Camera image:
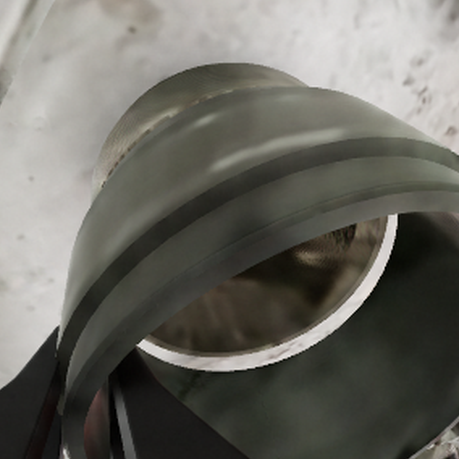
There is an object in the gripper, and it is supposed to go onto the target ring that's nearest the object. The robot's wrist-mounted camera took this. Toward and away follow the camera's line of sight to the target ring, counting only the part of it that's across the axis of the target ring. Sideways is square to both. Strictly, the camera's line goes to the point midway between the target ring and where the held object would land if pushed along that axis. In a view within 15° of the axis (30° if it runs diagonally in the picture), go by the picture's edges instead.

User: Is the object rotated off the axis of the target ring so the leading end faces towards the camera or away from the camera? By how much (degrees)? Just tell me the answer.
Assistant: 4° away
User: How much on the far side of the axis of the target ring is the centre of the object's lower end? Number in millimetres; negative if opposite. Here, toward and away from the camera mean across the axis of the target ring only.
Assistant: -7.6
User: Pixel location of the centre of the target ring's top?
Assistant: [254, 258]
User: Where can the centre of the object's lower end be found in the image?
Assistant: [259, 262]
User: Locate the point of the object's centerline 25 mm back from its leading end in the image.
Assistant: [282, 312]
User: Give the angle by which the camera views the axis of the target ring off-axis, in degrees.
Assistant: 43
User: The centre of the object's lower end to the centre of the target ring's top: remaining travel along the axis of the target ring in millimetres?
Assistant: 10.7 mm
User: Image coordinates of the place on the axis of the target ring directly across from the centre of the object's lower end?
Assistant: [262, 278]
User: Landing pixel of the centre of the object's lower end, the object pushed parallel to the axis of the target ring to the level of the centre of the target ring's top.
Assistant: [250, 243]
